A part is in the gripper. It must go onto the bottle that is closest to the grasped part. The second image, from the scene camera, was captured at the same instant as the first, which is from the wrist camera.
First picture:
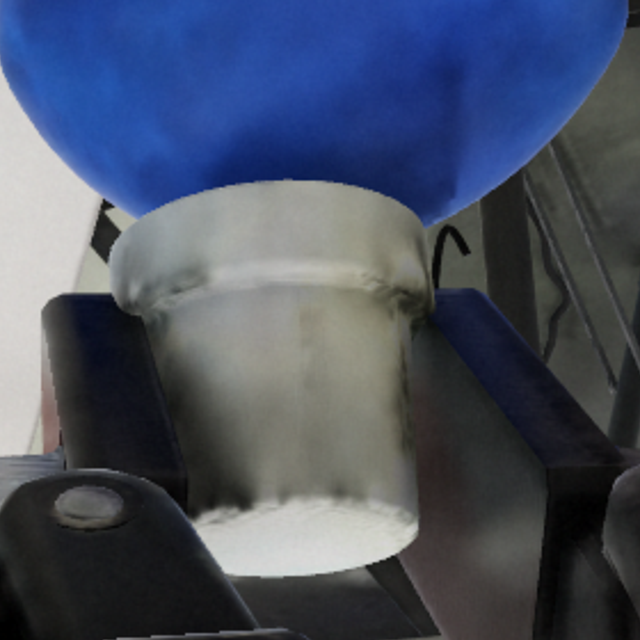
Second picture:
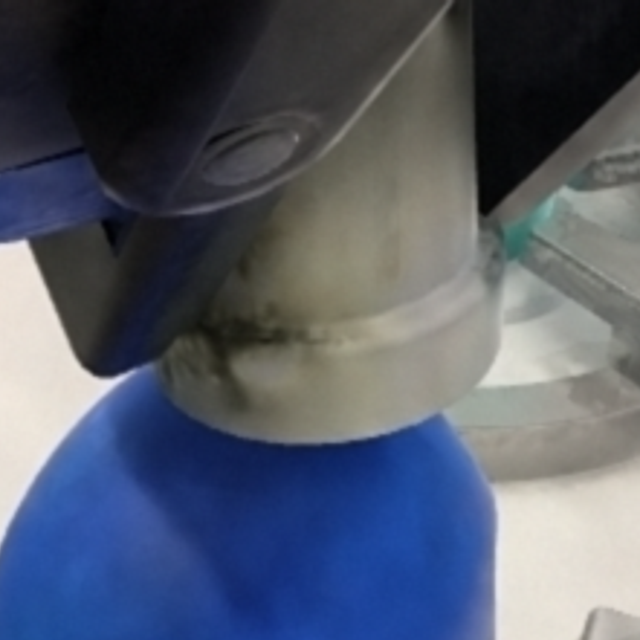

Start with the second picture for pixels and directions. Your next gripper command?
Tilt the part's rear end 5.1° right and 2.2° closer to the camera, pivoting on its leading end. Shift the part 6.4 mm left. Then push it straight on.
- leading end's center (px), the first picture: [265, 250]
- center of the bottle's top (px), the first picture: [332, 218]
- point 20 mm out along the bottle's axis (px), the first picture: [344, 435]
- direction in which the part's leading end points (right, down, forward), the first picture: [0.01, -0.91, 0.40]
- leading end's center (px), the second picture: [323, 343]
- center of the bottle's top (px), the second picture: [234, 406]
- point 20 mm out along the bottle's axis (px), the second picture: [236, 146]
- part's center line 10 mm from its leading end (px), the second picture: [318, 211]
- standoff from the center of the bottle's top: 4.7 mm
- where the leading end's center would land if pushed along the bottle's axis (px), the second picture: [320, 398]
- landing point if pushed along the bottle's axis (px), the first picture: [263, 200]
